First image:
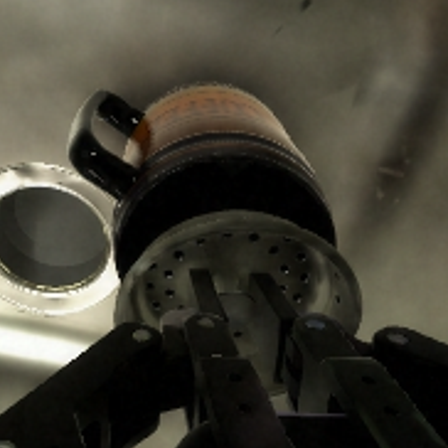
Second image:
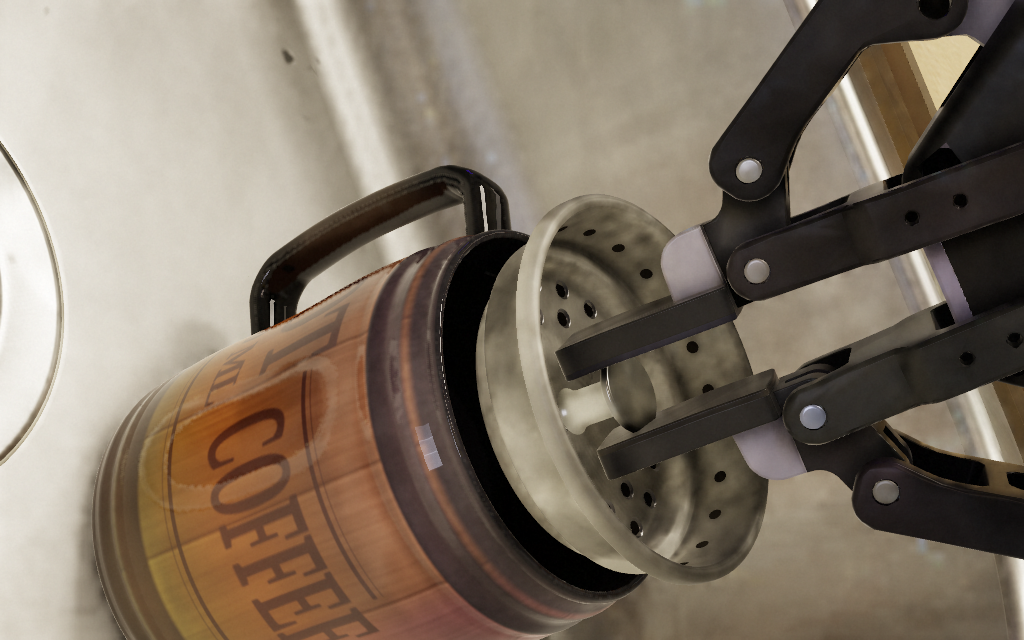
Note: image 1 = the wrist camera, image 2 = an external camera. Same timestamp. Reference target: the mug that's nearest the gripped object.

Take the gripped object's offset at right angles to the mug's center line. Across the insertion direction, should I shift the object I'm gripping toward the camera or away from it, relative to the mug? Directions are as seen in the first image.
I should shift it toward the camera.
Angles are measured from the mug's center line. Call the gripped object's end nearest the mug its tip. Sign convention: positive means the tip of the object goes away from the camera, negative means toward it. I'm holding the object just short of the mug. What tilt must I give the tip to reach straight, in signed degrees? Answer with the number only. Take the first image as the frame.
4
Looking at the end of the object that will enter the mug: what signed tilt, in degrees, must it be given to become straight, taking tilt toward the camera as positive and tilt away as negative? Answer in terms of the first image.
-4°
